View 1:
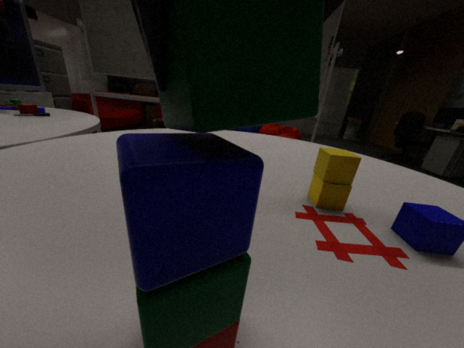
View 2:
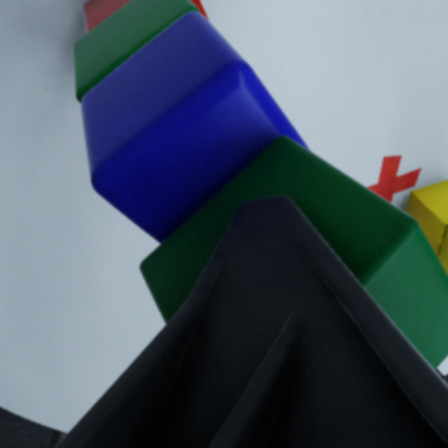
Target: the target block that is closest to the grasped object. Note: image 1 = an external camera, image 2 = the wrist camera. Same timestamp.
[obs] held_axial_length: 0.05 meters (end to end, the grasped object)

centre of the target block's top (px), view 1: (185,143)
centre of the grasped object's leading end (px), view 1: (232,124)
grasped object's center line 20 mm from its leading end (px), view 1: (228,73)
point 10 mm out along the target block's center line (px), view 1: (185,118)
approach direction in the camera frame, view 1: [-0.10, 0.92, 0.38]
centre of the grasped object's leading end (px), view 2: (260,251)
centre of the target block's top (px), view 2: (220,186)
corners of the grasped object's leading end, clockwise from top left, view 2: (134,263), (280,129), (360,237), (245,346)
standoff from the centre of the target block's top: 8.6 mm
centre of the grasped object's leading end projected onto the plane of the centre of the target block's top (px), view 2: (248,231)
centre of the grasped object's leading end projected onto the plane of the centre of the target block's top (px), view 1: (230,143)

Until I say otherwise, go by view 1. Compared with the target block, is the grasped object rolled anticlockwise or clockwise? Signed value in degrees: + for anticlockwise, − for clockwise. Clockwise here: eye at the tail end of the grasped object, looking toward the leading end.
-1.2

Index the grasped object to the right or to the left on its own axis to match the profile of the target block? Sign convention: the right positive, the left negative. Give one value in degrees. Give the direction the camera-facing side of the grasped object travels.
1.2

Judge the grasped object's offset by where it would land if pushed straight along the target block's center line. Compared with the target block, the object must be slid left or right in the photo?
Left

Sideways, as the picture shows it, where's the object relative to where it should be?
Too far right

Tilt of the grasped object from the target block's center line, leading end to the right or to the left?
right

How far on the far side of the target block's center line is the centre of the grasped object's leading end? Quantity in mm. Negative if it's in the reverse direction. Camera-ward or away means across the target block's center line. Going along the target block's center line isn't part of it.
5.1

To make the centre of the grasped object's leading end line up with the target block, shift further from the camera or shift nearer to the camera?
nearer

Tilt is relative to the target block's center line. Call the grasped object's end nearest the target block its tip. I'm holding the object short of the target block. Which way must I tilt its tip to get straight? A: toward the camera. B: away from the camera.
B

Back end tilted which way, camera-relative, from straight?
Away from the camera.
